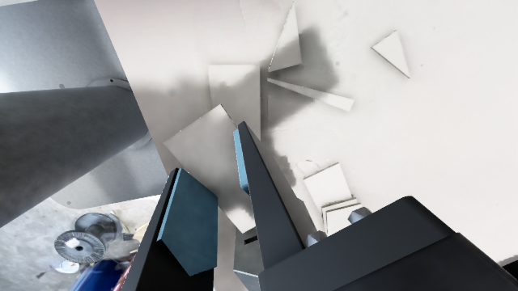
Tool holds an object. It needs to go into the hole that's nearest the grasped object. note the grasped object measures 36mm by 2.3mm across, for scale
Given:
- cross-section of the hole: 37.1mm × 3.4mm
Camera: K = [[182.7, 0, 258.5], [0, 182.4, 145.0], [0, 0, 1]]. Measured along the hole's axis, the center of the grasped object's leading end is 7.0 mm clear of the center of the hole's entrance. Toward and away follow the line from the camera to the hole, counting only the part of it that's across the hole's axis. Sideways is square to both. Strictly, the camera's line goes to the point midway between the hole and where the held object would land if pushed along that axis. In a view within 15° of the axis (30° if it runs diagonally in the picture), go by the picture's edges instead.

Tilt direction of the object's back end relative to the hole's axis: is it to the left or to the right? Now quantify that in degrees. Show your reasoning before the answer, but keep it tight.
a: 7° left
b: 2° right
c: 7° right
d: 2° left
Leading end at (266, 218)
50 mm back along its center line: (217, 157)
If it were straight, that would be at (229, 152)
The difference has a component of 12.3 px to the left
At about 1.91 px/mm, that's 12.3 / 1.91 = 6.4 mm
Its back end leans asin(6.4 / 50) = 7° that way, so its leading end points to the right
Answer: a
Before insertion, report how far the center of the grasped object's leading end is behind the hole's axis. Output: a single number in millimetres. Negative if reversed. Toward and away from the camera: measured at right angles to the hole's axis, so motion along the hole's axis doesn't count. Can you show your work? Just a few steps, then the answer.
Leading end at (266, 218), hole at (271, 231)
Gap along the axis ≈ 7.0 mm
Pushed straight in, it lands at (270, 226)
Its miss has a component of 4.8 px away from the viewer
Scale that way ≈ 1.22 px/mm
Offset = 4.8 / 1.22 = 3.9 mm
Answer: 3.9
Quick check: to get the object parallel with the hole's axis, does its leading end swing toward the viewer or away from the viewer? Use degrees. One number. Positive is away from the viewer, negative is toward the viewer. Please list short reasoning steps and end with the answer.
If it were straight, the object would be seen about 48° from end-on
It's seen about 54° from end-on
Its back end leans 54 - 48 = 6° away from the viewer, so its leading end points toward the viewer
Answer: 6
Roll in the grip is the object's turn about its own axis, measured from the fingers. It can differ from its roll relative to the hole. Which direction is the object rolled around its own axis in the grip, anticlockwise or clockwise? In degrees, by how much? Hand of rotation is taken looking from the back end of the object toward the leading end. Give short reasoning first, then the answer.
Across its leading end, its midline runs from (242, 232) to (291, 204)
Square in the fingers, that would run from (242, 231) to (291, 205)
So it's rolled about 1° anticlockwise
Answer: 1° anticlockwise
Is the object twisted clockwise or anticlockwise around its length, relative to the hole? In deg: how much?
0°
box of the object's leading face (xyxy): [242, 203, 291, 233]
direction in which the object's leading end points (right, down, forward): [0.54, 0.79, 0.30]
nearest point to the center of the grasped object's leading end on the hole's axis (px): (267, 223)
